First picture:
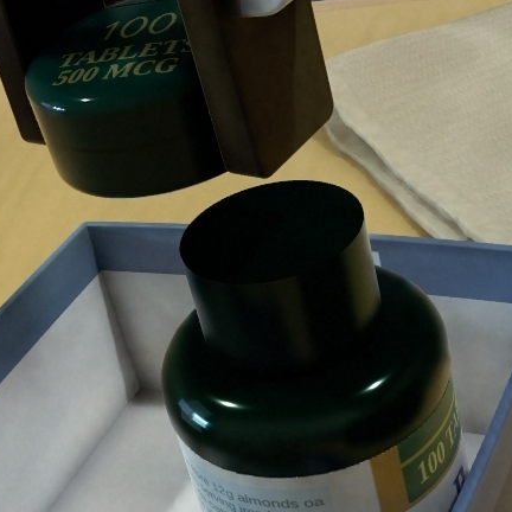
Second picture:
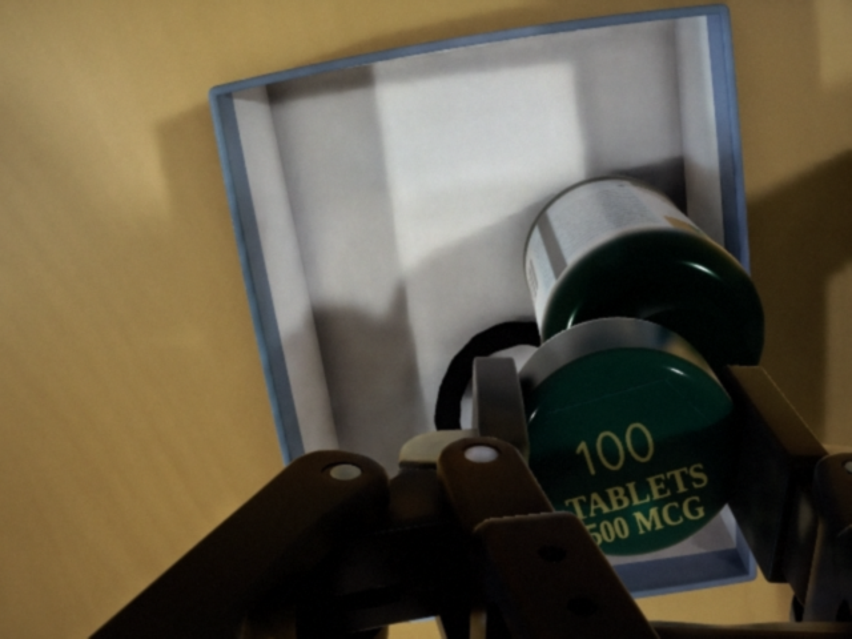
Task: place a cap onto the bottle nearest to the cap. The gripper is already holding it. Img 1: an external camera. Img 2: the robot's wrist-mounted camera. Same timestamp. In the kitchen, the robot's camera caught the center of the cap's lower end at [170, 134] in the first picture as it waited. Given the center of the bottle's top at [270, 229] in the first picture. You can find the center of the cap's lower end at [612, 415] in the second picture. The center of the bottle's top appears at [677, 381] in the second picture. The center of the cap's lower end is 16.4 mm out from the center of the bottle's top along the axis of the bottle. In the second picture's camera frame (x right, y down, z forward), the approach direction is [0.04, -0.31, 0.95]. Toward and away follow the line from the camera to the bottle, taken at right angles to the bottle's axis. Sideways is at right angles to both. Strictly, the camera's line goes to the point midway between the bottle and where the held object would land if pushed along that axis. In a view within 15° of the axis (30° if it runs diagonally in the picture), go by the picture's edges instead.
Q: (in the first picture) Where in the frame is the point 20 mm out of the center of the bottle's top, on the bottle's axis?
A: [244, 123]
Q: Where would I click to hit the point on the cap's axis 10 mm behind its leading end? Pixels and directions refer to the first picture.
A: [154, 81]
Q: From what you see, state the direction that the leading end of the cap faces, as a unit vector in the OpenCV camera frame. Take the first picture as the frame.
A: [0.27, 0.81, 0.52]
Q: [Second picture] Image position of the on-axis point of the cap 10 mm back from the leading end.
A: [619, 440]
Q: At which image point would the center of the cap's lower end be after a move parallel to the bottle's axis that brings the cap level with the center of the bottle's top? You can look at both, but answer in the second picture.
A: [599, 382]
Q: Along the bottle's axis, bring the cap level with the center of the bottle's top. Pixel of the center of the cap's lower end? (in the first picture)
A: [193, 218]
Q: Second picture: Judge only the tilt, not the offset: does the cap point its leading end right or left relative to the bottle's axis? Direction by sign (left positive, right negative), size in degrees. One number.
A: -1
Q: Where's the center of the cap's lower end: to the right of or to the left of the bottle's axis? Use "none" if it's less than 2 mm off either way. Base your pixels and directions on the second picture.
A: Left
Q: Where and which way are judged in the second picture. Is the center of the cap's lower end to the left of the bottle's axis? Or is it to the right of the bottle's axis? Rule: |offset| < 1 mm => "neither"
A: Left
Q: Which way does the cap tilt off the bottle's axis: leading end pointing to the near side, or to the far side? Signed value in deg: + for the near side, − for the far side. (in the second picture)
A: +1
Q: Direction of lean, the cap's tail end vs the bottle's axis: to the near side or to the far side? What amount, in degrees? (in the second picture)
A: 1° to the far side
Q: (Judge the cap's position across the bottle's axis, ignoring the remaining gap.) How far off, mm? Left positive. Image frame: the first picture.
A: 12.0 mm
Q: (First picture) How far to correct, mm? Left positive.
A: -12.0 mm
